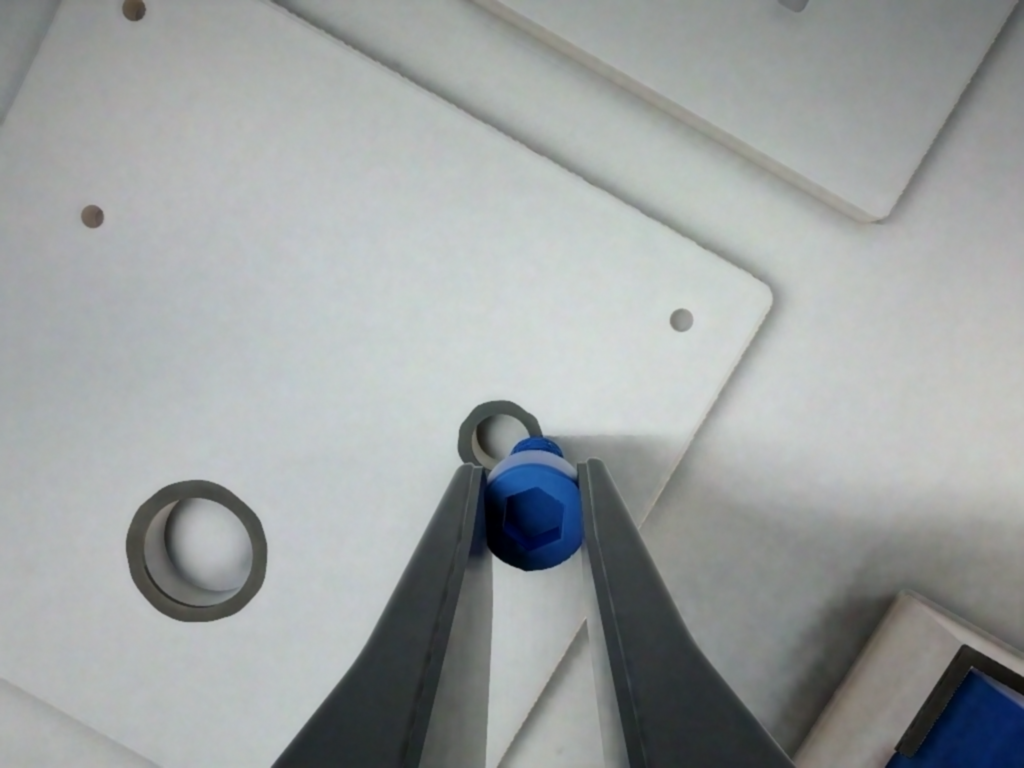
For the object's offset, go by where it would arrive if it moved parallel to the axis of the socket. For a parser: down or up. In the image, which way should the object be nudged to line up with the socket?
up

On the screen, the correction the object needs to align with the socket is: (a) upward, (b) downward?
(a) upward

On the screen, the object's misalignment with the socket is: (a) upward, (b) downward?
(b) downward

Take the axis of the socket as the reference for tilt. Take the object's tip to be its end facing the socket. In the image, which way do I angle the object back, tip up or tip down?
Tip down

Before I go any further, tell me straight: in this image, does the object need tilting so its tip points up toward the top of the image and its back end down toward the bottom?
No

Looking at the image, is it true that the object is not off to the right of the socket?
No

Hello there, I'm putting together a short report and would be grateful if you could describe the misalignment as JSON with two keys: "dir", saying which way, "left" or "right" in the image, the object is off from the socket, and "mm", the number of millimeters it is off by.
{"dir": "right", "mm": 5.3}
